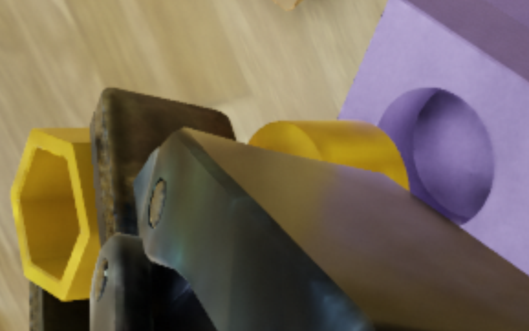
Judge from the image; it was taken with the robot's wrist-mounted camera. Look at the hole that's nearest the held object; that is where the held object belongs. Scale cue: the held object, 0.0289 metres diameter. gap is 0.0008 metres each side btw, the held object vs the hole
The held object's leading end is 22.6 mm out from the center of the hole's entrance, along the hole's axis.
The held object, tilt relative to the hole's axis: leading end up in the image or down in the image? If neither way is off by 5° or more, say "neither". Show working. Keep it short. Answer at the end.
Leading end at x=359, y=192
50 mm back along its center line: x=136, y=208
If it were straight, that would be at x=166, y=240
The difference has a component of 38.7 px up in the image
At about 6.1 px/mm, that's 38.7 / 6.1 = 6.3 mm
Its rear end leans asin(6.3 / 50) = 7° that way, so its leading end points down in the image
So: Down
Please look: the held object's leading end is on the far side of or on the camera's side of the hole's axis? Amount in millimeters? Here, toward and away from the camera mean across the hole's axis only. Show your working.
Leading end at x=359, y=192, hole at x=431, y=159
Gap along the axis ≈ 22.6 mm
Pushed straight in, it lands at x=425, y=176
Its miss has a component of 9.4 px away from the camera
Scale that way ≈ 3.89 px/mm
Offset = 9.4 / 3.89 = 2.4 mm
So: Far side, 2.4 mm
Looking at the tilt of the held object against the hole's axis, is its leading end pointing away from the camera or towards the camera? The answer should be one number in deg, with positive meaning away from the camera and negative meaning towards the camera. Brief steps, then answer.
Leading end at x=359, y=192
50 mm back along its center line: x=136, y=208
If it were straight, that would be at x=166, y=240
The difference has a component of 27.1 px away from the camera
At about 3.89 px/mm, that's 27.1 / 3.89 = 7.0 mm
Its rear end leans asin(7.0 / 50) = 8° that way, so its leading end points towards the camera
So: -8
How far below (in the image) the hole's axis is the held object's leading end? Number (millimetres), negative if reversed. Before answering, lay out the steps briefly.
Leading end at x=359, y=192, hole at x=431, y=159
Gap along the axis ≈ 22.6 mm
Pushed straight in, it lands at x=425, y=176
Its miss has a component of 15.4 px down in the image
Scale that way ≈ 4.75 px/mm
Offset = 15.4 / 4.75 = 3.2 mm
So: 3.2
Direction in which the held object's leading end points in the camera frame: [0.79, -0.03, 0.62]
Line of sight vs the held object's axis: 48°
